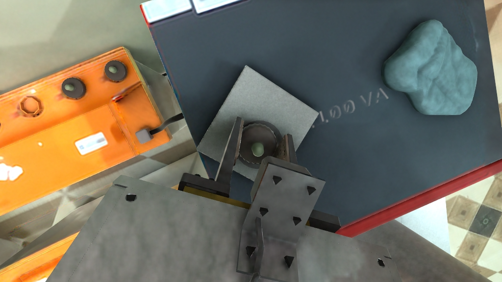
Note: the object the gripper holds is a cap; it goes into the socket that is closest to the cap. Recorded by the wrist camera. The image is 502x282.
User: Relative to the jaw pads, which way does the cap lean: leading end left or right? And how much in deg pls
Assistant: 0 degrees
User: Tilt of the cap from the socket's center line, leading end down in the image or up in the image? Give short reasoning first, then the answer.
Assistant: Leading end at (256, 142)
20 mm back along its center line: (258, 150)
If it were straight, that would be at (260, 145)
The difference has a component of 4.6 px down in the image
At about 1.2 px/mm, that's 4.6 / 1.2 = 3.8 mm
Its tail end leans asin(3.8 / 20) = 11° that way, so its leading end points up in the image
Final answer: up
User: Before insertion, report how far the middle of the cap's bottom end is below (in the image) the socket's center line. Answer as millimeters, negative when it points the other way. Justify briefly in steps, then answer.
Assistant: Leading end at (256, 142), socket at (259, 145)
Gap along the axis ≈ 4.7 mm
Pushed straight in, it lands at (255, 141)
Its miss has a component of 3.8 px up in the image
Scale that way ≈ 1.07 px/mm
Offset = 3.8 / 1.07 = 3.6 mm
Final answer: -3.6
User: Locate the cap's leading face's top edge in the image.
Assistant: (256, 122)
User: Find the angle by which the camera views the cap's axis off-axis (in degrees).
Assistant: 20
